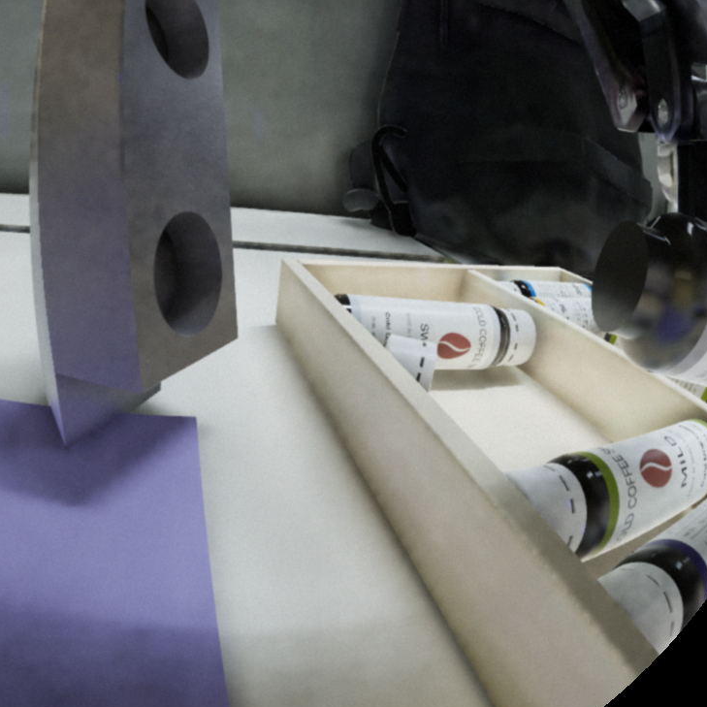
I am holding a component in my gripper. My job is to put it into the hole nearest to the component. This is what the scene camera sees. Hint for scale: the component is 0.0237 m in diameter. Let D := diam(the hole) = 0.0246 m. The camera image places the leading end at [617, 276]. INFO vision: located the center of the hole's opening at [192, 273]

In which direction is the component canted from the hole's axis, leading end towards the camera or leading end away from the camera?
Towards
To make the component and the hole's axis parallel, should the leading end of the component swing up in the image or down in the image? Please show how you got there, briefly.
Leading end at [617, 276]
10 mm back along its center line: [663, 291]
If it were straight, that would be at [668, 272]
The difference has a component of 18.7 px down in the image
At about 6.9 px/mm, that's 18.7 / 6.9 = 2.7 mm
Its tail end leans asin(2.7 / 10) = 16° that way, so its leading end points up in the image
=> Down
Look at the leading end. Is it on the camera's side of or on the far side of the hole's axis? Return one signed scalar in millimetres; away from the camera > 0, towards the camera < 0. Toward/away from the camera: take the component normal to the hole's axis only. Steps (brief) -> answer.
Leading end at [617, 276], hole at [192, 273]
Gap along the axis ≈ 73.4 mm
Pushed straight in, it lands at [166, 285]
Its miss has a component of 25.1 px towards the camera
Scale that way ≈ 3.0 px/mm
Offset = 25.1 / 3.0 = 8.4 mm
=> -8.4
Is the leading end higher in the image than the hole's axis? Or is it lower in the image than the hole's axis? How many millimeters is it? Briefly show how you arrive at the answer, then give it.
Leading end at [617, 276], hole at [192, 273]
Gap along the axis ≈ 73.4 mm
Pushed straight in, it lands at [166, 285]
Its miss has a component of 11.5 px down in the image
Scale that way ≈ 5.34 px/mm
Offset = 11.5 / 5.34 = 2.2 mm
=> 2.2 mm lower
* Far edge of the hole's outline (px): [221, 274]
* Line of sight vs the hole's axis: 57°
